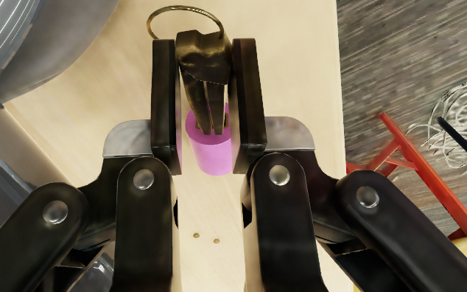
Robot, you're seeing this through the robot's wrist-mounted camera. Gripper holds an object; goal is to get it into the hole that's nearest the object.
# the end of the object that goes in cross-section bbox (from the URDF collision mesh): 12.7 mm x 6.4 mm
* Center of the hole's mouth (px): (211, 121)
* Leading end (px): (213, 130)
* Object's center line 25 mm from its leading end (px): (208, 105)
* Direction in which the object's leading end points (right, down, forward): [0.11, 0.42, 0.90]
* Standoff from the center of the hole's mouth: 3 mm
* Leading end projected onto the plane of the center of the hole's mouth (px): (213, 133)

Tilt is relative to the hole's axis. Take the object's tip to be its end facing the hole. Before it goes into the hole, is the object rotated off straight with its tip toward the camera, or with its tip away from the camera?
It's rotated with its tip away from the camera.

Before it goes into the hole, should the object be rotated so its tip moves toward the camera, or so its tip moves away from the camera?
It should be rotated so its tip moves toward the camera.

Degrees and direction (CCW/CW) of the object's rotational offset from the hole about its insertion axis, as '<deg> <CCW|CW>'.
7 CW

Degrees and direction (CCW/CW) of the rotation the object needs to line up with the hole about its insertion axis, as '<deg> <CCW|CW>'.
7 CCW

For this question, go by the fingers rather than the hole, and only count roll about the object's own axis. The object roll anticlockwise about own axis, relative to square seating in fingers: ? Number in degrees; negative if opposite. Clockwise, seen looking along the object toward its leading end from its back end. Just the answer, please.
-9

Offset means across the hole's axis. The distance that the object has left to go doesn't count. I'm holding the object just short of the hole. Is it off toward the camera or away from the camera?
It's off toward the camera.
